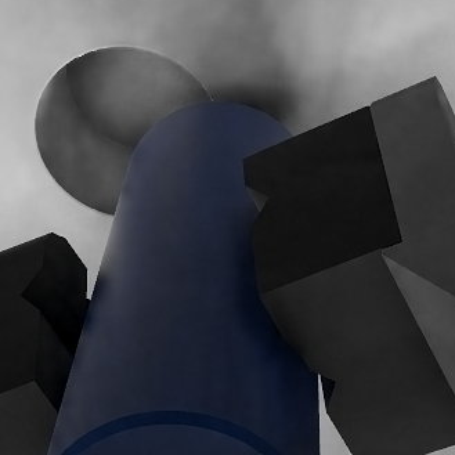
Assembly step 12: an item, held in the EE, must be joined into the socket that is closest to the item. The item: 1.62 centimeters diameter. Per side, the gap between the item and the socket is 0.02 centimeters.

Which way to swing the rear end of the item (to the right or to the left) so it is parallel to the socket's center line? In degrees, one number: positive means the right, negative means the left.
-2
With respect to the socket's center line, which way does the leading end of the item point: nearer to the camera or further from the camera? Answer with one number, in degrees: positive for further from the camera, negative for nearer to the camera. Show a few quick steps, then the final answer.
If it were straight, the item would be seen about 28° from end-on
It's seen about 24° from end-on
Its rear end leans 28 - 24 = 4° nearer to the camera, so its leading end points further from the camera
So: 4
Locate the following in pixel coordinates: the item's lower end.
[219, 187]
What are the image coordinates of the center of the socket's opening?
[127, 134]
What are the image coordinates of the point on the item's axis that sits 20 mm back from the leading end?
[205, 297]
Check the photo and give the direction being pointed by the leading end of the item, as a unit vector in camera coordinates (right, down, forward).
[0.06, -0.29, 0.95]
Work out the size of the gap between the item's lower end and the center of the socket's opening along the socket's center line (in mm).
5.5 mm
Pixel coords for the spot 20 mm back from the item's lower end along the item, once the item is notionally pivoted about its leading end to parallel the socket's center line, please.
[191, 314]
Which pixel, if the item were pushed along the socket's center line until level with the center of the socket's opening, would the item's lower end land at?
[226, 159]
